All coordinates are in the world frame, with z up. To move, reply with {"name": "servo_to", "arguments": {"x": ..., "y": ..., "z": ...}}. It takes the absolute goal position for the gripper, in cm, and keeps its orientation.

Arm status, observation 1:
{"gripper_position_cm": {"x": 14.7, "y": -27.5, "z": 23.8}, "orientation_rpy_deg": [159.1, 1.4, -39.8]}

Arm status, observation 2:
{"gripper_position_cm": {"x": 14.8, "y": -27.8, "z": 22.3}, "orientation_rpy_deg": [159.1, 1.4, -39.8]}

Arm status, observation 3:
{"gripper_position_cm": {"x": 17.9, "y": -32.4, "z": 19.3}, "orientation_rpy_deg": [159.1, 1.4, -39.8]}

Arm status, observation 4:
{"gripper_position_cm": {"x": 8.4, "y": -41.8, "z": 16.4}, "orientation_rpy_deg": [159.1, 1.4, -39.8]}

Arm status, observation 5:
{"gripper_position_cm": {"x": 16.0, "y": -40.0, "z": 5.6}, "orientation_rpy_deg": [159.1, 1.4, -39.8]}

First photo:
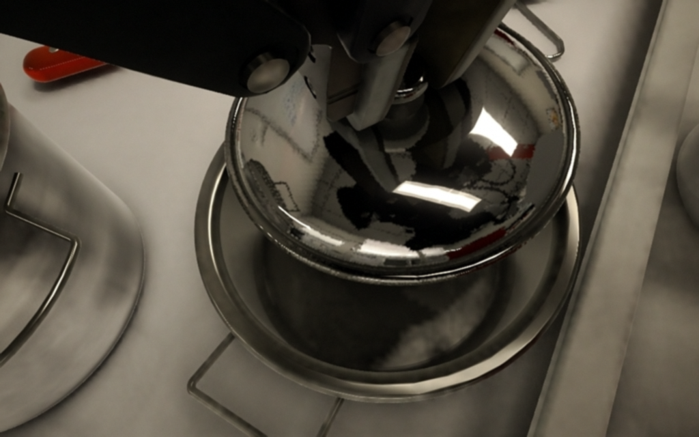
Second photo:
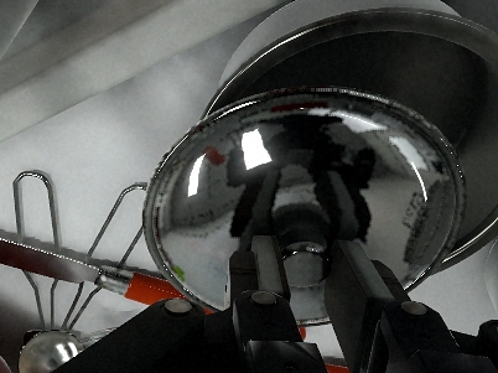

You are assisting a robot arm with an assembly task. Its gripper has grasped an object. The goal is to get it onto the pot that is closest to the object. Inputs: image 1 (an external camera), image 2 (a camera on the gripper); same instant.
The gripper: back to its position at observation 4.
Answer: {"name": "servo_to", "arguments": {"x": 8.4, "y": -41.8, "z": 16.4}}

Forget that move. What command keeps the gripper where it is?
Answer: {"name": "servo_to", "arguments": {"x": 16.0, "y": -40.0, "z": 5.6}}
